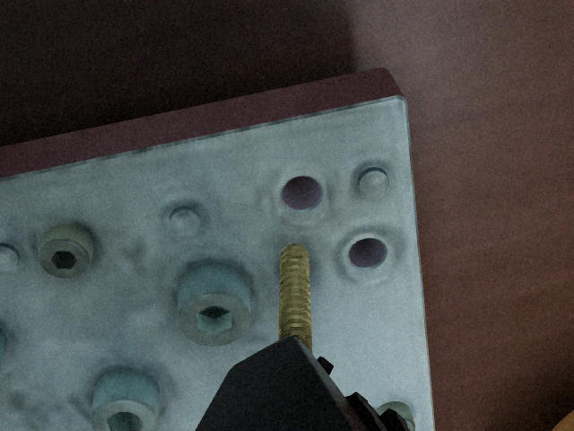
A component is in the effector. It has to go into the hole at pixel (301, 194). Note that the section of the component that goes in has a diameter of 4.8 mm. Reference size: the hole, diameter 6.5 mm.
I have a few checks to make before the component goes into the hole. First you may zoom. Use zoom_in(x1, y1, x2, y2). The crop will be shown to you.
zoom_in(170, 60, 450, 340)
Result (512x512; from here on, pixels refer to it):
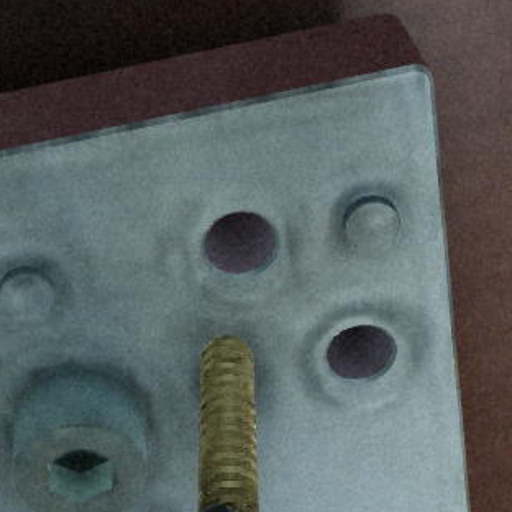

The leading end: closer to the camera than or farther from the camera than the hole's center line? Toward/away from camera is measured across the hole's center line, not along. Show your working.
Leading end at (227, 349), hole at (240, 245)
Gap along the axis ≈ 3.6 mm
Pushed straight in, it lands at (223, 326)
Its miss has a component of 76.1 px farther from the camera
Scale that way ≈ 8.91 px/mm
Offset = 76.1 / 8.91 = 8.5 mm
Final answer: Farther

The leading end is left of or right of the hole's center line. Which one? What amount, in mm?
3.1 mm left

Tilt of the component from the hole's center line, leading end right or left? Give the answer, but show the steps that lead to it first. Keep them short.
Leading end at (227, 349)
10 mm back along its center line: (228, 423)
If it were straight, that would be at (240, 419)
The difference has a component of 12.6 px left
At about 11.69 px/mm, that's 12.6 / 11.69 = 1.1 mm
Its tail end leans asin(1.1 / 10) = 6° that way, so its leading end points right
Final answer: Right

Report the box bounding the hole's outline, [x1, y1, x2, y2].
[204, 214, 275, 275]

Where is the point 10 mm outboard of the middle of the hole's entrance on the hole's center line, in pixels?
(254, 308)

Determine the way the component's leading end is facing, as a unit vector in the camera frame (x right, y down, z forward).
[0.00, -0.59, 0.81]
